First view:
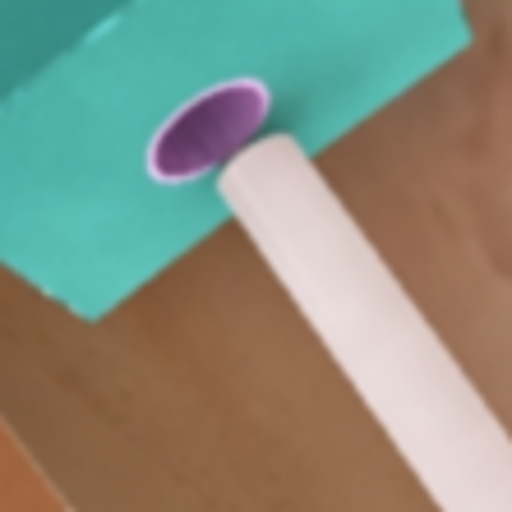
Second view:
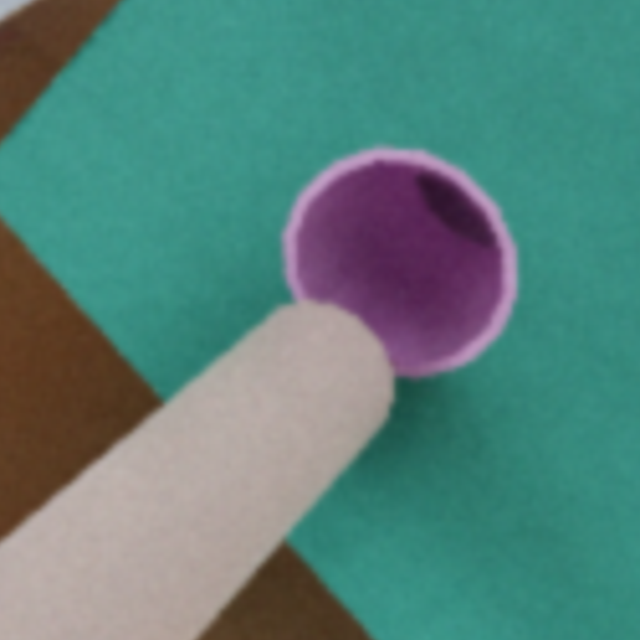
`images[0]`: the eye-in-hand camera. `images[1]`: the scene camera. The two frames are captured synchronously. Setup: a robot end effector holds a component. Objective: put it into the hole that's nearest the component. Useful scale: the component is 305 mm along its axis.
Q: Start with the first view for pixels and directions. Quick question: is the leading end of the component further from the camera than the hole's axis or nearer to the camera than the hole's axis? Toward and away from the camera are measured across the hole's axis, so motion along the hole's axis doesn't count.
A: further
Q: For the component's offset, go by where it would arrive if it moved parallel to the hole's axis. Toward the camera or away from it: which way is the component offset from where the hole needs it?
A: Away
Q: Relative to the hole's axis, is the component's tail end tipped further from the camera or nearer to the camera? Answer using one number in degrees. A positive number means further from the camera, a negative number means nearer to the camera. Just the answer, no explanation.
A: -1.0
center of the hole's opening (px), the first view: x=208, y=131
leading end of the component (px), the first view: x=255, y=163
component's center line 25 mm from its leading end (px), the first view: x=369, y=322
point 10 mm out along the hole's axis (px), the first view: x=254, y=194
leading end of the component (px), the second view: x=321, y=373
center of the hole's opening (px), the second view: x=396, y=264
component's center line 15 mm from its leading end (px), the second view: x=236, y=459
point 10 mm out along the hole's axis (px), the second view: x=346, y=313
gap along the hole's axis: 2.7 mm
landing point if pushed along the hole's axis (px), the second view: x=335, y=359
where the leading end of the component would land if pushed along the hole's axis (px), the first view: x=243, y=147
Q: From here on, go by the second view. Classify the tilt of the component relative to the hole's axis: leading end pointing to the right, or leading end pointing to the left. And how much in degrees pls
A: 0.4° left
